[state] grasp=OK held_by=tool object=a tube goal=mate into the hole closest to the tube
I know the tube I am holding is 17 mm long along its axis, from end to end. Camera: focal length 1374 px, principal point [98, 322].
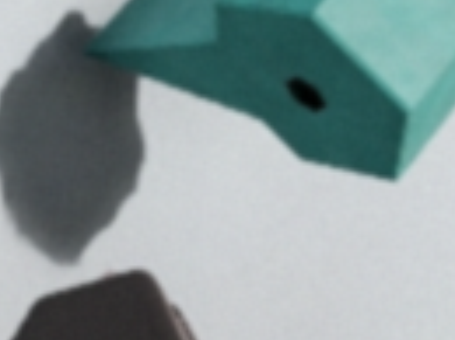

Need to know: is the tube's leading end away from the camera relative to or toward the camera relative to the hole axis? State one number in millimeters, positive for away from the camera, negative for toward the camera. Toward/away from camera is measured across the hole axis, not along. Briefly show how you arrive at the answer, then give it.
Leading end at [122, 284], hole at [306, 94]
Gap along the axis ≈ 33.0 mm
Pushed straight in, it lands at [291, 80]
Its miss has a component of 1.3 px toward the camera
Scale that way ≈ 4.01 px/mm
Offset = 1.3 / 4.01 = 0.3 mm
So: -0.3
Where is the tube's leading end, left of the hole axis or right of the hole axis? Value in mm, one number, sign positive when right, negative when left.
-2.4
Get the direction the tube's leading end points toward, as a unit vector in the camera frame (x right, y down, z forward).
[0.73, -0.68, 0.06]
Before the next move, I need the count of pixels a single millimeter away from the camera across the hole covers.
4.0
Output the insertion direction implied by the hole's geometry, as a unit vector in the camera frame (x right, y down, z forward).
[0.62, -0.74, 0.26]
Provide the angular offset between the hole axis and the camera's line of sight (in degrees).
62°
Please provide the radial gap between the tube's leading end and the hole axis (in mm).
2.5 mm
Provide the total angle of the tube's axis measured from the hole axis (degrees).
14°
